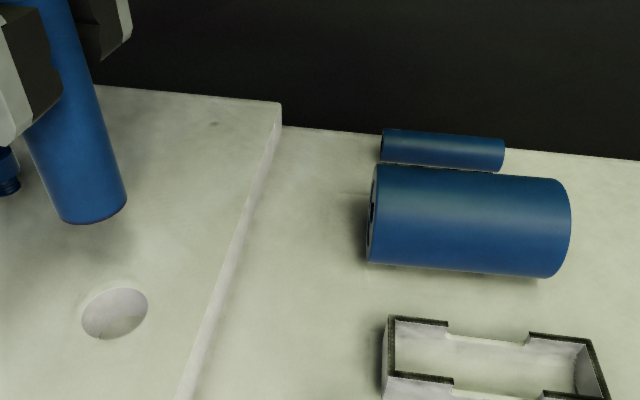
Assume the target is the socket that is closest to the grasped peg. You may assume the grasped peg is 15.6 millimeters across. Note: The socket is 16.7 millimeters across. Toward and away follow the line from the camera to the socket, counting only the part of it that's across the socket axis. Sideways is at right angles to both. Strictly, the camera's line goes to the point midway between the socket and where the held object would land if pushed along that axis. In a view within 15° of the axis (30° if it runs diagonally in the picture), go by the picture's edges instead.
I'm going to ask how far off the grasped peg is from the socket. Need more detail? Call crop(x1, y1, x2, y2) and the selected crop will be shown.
crop(0, 40, 360, 400)
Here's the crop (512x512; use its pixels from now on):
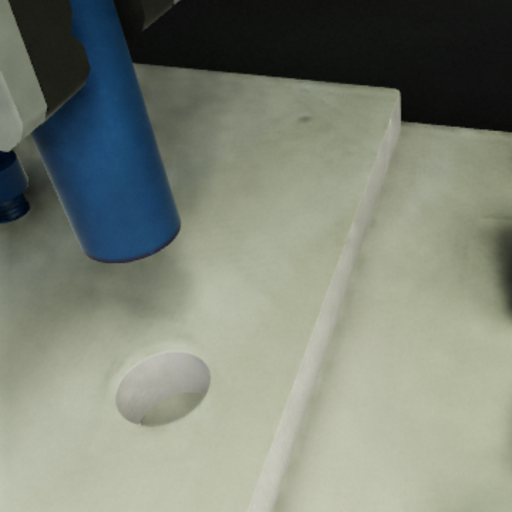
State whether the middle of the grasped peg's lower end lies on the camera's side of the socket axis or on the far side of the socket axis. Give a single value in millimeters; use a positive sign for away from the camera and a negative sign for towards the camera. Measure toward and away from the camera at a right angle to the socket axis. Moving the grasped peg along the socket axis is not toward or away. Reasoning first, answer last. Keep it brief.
Leading end at (132, 233), socket at (163, 386)
Gap along the axis ≈ 32.9 mm
Pushed straight in, it lands at (177, 357)
Its miss has a component of 21.2 px away from the camera
Scale that way ≈ 3.89 px/mm
Offset = 21.2 / 3.89 = 5.4 mm
Answer: 5.4
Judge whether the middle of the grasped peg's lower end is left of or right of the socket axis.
Right
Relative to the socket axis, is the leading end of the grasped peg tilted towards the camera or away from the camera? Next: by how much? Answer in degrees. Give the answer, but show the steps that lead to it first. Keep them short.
If it were straight, the grasped peg would be seen about 52° from end-on
It's seen about 54° from end-on
Its tail end leans 54 - 52 = 2° away from the camera, so its leading end points towards the camera
Answer: Towards, 2°
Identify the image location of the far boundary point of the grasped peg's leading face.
(122, 208)
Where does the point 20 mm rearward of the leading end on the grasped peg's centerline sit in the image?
(93, 130)
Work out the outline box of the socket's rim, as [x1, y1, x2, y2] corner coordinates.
[115, 351, 209, 424]
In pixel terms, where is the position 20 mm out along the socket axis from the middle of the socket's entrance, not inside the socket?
(135, 316)
